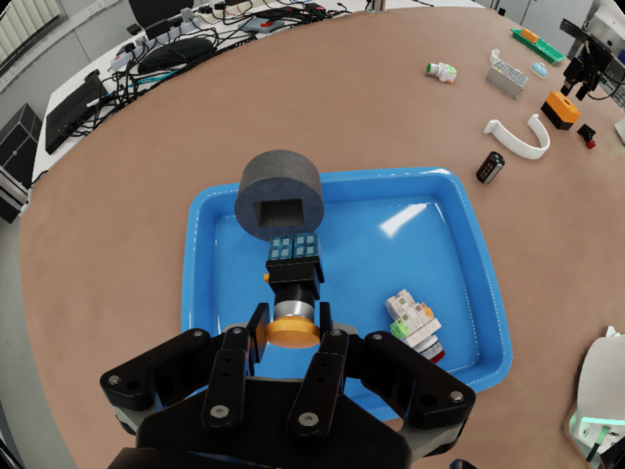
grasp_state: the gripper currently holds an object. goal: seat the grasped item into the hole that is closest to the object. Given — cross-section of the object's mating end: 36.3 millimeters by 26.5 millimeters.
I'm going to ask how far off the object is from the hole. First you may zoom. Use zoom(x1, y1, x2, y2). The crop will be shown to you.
zoom(200, 130, 400, 330)
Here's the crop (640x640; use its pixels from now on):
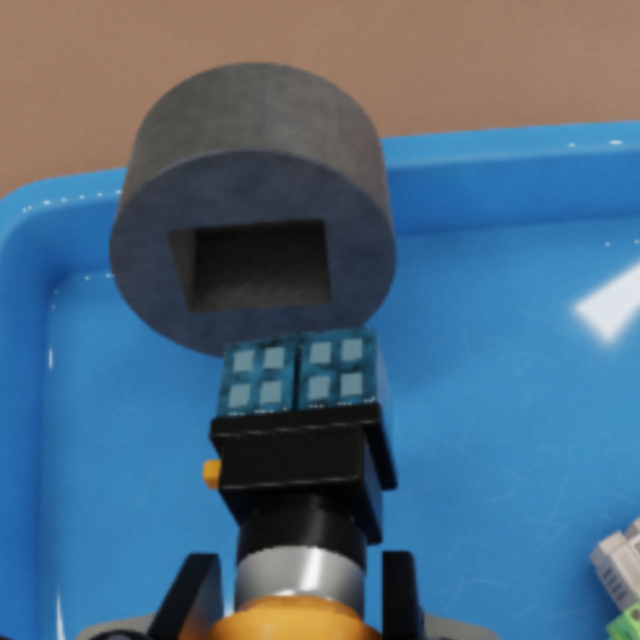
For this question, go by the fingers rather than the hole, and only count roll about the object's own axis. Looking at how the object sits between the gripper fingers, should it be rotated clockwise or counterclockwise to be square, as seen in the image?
Clockwise
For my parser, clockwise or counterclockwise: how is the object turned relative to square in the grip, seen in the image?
counterclockwise
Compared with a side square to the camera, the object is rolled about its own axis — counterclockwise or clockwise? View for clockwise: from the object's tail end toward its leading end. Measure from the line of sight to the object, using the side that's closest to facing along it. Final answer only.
Counterclockwise
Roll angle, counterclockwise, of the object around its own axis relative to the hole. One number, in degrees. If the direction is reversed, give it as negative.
7
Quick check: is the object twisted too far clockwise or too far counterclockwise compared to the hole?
counterclockwise
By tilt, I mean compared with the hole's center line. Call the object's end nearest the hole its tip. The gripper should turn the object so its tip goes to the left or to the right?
So the tip goes to the left.
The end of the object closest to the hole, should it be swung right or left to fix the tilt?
It should be swung left.
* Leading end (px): (312, 354)
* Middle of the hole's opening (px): (252, 268)
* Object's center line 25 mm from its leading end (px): (307, 441)
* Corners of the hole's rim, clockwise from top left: (166, 230), (323, 217), (332, 302), (188, 313)
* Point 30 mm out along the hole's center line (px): (247, 354)
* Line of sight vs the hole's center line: 43°
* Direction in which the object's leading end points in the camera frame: [0.01, -0.74, 0.67]
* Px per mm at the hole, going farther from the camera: 2.8
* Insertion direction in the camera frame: [-0.06, -0.74, 0.67]
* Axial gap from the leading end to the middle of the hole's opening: 29.9 mm
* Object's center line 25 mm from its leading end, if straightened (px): (314, 441)
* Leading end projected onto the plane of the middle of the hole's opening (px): (310, 268)
